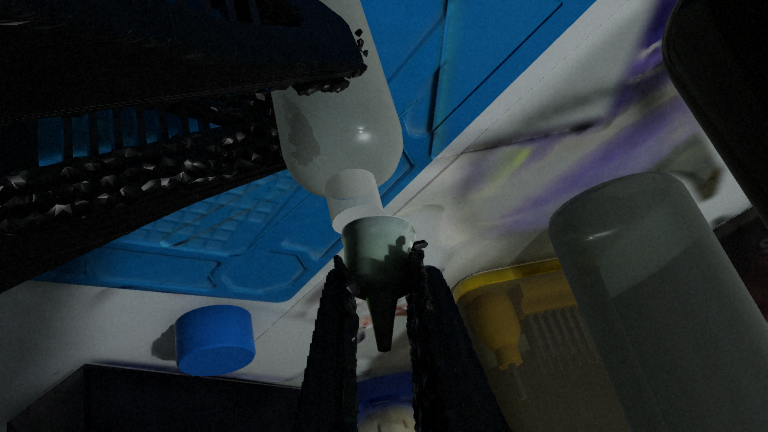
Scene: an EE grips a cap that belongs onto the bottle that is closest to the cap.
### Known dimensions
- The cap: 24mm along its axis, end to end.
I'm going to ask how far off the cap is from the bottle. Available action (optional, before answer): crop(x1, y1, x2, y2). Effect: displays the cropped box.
crop(200, 120, 480, 400)
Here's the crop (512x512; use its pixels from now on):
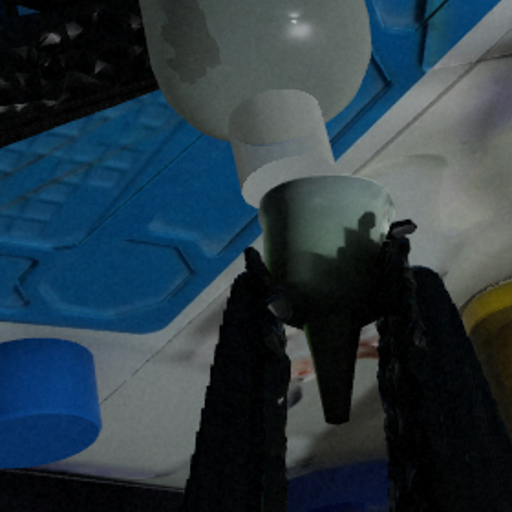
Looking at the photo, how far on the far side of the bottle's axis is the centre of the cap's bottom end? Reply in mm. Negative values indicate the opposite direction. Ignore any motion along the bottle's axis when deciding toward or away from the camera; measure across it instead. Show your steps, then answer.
Leading end at (326, 204), bottle at (289, 184)
Gap along the axis ≈ 3.9 mm
Pushed straight on, it lands at (318, 175)
Its miss has a component of 1.5 px towards the camera
Scale that way ≈ 4.81 px/mm
Offset = 1.5 / 4.81 = 0.3 mm
Answer: -0.3
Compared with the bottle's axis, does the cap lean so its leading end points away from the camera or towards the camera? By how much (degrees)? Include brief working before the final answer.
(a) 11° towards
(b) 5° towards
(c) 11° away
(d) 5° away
If it were straight, the cap would be seen about 59° from end-on
It's seen about 64° from end-on
Its tail end leans 64 - 59 = 5° away from the camera, so its leading end points towards the camera
Answer: b
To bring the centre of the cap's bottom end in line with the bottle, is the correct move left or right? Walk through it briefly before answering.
Leading end at (326, 204), bottle at (289, 184)
Gap along the axis ≈ 3.9 mm
Pushed straight on, it lands at (318, 175)
Its miss has a component of 29.7 px right
Scale that way ≈ 9.04 px/mm
Offset = 29.7 / 9.04 = 3.3 mm
Answer: left
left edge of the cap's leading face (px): (257, 210)
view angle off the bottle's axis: 58°
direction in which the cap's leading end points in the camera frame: [-0.06, -0.89, 0.45]
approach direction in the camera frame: [-0.22, -0.82, 0.53]
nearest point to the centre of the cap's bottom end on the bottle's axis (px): (297, 213)
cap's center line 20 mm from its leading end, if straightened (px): (369, 371)
